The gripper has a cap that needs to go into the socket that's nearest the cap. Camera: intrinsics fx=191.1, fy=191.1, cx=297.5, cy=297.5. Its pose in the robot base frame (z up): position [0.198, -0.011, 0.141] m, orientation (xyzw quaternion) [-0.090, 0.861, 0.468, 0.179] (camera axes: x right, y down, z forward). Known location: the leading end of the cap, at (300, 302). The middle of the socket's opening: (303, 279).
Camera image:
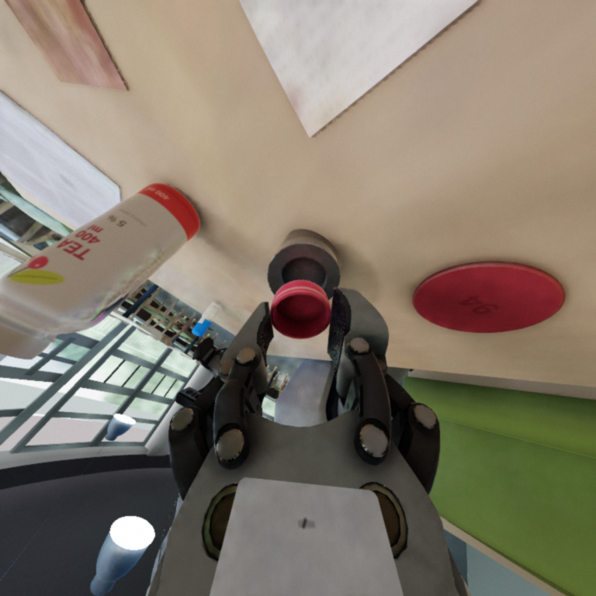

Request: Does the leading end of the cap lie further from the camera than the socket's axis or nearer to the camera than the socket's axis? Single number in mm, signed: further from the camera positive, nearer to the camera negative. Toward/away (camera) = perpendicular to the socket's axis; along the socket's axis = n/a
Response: 0.9
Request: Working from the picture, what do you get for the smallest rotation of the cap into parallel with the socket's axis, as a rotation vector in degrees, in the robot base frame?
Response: [2, 3, 2]
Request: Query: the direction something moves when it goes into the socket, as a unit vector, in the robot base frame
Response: [0.30, 0.43, -0.85]
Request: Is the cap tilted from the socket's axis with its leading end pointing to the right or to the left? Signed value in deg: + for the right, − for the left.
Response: -4
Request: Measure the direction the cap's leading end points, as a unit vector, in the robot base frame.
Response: [0.37, 0.38, -0.85]
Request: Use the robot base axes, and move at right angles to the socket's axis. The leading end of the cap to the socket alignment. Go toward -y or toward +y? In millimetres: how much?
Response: -y, 0.7 mm
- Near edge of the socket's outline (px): (305, 257)
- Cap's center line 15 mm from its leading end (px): (300, 315)
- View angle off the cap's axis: 36°
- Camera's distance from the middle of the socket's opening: 17.3 cm
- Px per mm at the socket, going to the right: 1.1
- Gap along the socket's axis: 36.5 mm
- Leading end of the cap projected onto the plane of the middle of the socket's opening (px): (302, 280)
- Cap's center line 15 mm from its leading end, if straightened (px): (299, 314)
